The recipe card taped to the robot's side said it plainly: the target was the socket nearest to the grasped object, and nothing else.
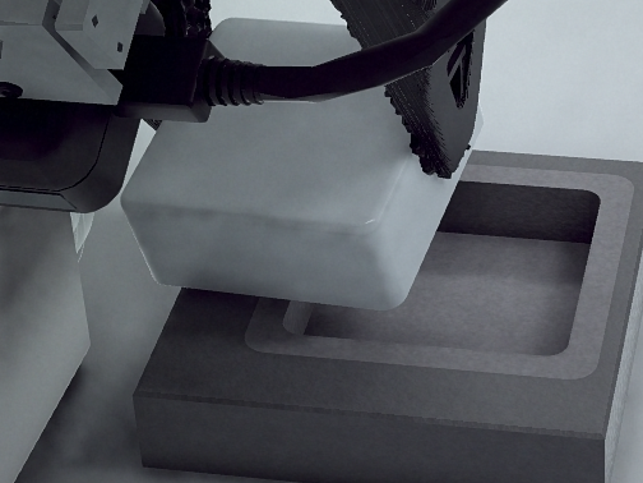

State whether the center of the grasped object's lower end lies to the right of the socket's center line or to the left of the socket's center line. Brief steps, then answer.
Lower end at [320, 196], socket at [446, 259]
Gap along the axis ≈ 9.9 mm
Pushed straight in, it lands at [323, 233]
Its miss has a component of 121.4 px left
Scale that way ≈ 4.61 px/mm
Offset = 121.4 / 4.61 = 26.3 mm
Final answer: left

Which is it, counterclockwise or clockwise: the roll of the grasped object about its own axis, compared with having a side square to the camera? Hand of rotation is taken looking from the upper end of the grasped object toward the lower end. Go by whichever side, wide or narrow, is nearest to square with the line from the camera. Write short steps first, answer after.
Across its lower end, its midline runs from [199, 184] to [446, 208]
Square to the camera, that would run from [191, 243] to [448, 149]
So it's rolled about 35° clockwise
Final answer: clockwise

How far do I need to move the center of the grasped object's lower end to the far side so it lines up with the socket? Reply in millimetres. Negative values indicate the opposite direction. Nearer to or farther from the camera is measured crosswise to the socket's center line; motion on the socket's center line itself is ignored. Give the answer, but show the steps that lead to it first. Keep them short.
Lower end at [320, 196], socket at [446, 259]
Gap along the axis ≈ 9.9 mm
Pushed straight in, it lands at [323, 233]
Its miss has a component of 33.5 px to the far side
Scale that way ≈ 2.69 px/mm
Offset = 33.5 / 2.69 = 12.5 mm
Final answer: -12.5

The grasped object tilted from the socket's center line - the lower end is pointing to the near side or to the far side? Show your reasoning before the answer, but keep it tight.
If it were straight, the grasped object would be seen about 56° from end-on
It's seen about 47° from end-on
Its upper end leans 56 - 47 = 9° to the near side, so its lower end points to the far side
Final answer: far side

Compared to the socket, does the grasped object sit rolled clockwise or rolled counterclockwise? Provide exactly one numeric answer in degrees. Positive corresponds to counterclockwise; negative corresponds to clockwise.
-10

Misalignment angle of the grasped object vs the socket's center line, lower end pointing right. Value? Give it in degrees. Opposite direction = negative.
11

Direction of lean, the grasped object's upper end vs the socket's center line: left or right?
left
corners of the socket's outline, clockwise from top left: [340, 171], [603, 191], [565, 357], [278, 332]
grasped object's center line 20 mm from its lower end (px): [296, 130]
